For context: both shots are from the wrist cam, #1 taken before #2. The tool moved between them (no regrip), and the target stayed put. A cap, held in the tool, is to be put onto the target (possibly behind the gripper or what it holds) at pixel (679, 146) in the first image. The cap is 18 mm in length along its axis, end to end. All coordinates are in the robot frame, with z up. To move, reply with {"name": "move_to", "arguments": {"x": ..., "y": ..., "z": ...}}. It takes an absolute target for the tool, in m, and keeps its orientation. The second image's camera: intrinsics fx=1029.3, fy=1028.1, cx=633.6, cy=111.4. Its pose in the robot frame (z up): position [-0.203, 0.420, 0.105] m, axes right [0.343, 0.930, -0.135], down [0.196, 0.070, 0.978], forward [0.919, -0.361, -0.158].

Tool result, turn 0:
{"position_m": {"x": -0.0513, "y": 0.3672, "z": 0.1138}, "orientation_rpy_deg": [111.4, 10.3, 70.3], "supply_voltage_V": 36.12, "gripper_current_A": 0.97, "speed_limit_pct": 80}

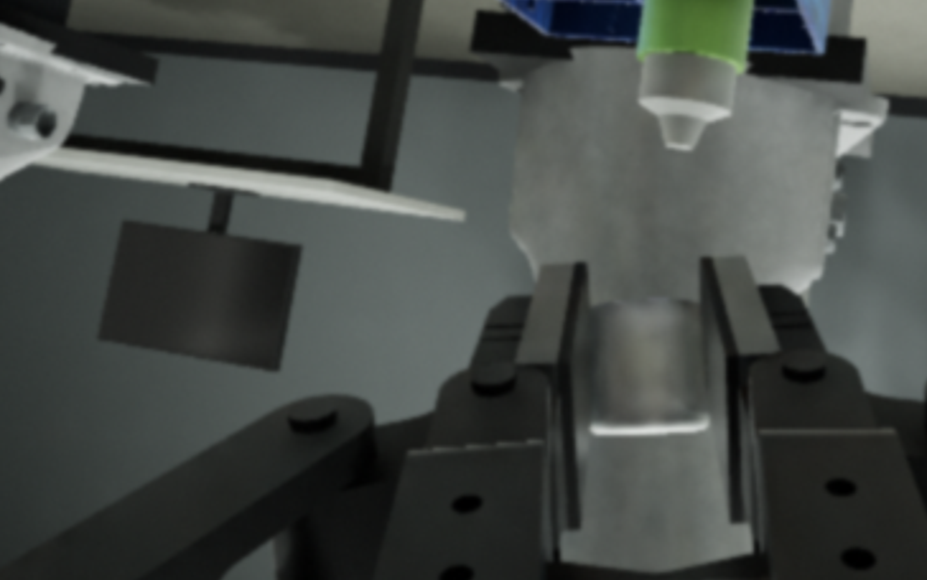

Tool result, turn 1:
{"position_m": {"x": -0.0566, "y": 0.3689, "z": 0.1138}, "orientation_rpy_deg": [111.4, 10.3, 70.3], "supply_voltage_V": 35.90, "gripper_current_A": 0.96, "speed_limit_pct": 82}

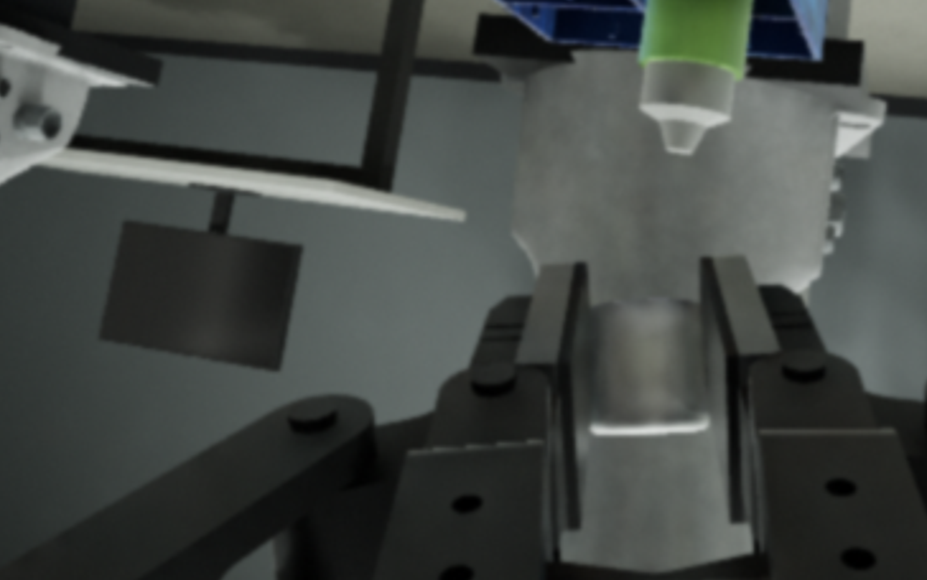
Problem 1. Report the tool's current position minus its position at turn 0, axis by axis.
{"x": -0.0053, "y": 0.0017, "z": 0.0000}
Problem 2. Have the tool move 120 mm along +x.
{"name": "move_to", "arguments": {"x": 0.0634, "y": 0.3689, "z": 0.1138}}
